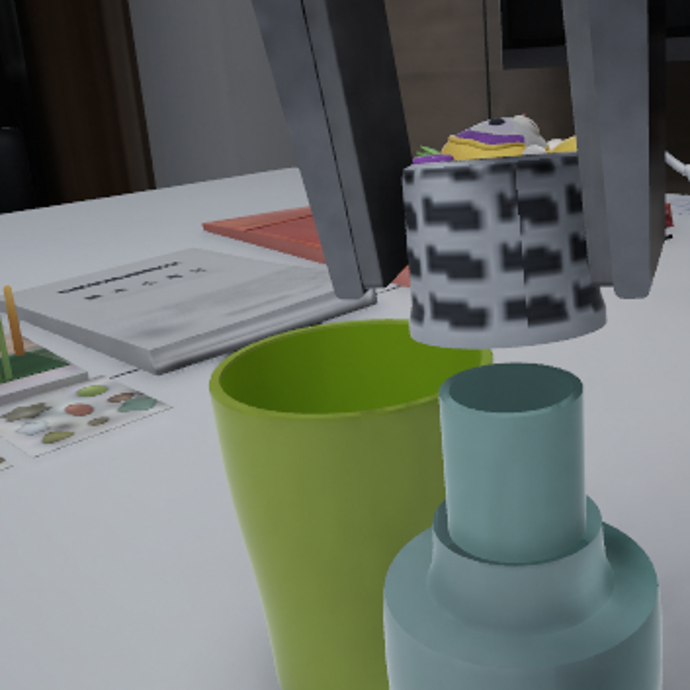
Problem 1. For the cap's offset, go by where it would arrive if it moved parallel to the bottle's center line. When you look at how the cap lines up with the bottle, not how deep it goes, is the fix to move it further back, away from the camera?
No
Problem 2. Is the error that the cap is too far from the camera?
Yes
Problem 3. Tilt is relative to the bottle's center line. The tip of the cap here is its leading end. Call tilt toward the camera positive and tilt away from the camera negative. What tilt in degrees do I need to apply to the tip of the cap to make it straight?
-6°
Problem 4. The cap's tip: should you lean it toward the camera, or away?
away
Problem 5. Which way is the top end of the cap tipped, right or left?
It's tipped left.
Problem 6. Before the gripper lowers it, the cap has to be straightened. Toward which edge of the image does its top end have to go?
Right
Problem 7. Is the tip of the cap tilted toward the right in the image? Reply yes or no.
yes
